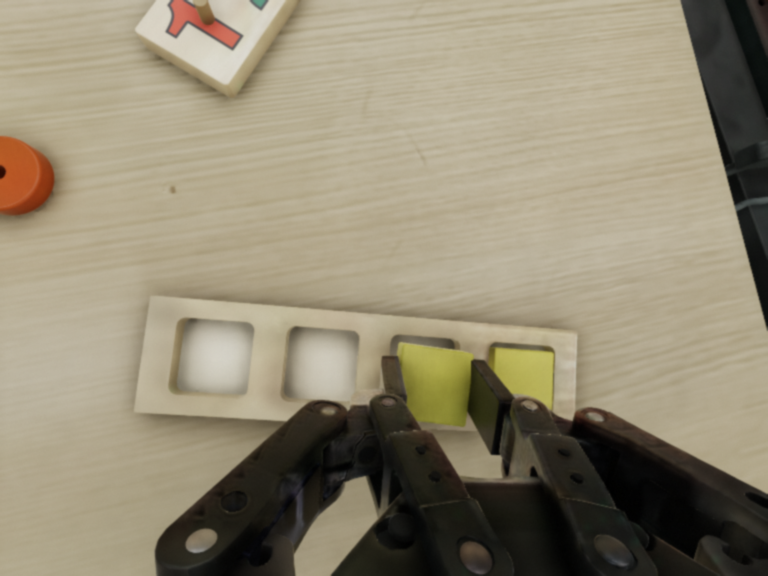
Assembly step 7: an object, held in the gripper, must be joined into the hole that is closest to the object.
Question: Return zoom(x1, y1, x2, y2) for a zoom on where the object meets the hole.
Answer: zoom(350, 300, 510, 460)
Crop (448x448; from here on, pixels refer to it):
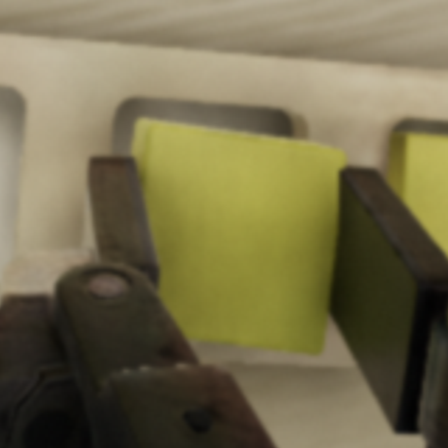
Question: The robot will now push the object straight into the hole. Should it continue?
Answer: No. Twist the object 3° counterclockwise, as seen from its tail end. Then guide it straight in.
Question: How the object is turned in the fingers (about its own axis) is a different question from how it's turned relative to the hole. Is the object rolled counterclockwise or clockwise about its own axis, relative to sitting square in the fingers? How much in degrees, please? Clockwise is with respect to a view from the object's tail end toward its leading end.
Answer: Clockwise, 6°
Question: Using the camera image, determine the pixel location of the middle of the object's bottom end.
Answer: (214, 223)
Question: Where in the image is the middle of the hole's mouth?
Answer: (206, 204)
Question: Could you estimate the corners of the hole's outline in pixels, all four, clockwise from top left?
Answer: (115, 94), (309, 110), (297, 314), (98, 302)
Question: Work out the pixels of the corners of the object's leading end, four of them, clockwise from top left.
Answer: (135, 116), (317, 142), (294, 329), (109, 306)
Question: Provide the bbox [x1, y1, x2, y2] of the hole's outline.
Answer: [98, 94, 309, 314]
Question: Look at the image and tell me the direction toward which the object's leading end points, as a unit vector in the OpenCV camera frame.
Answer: [-0.09, 0.09, 0.99]
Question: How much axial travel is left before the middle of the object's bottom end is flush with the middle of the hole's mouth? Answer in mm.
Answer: Hard to tell when looking along the axis: probably 0 to 21 mm. A look from the side would help.
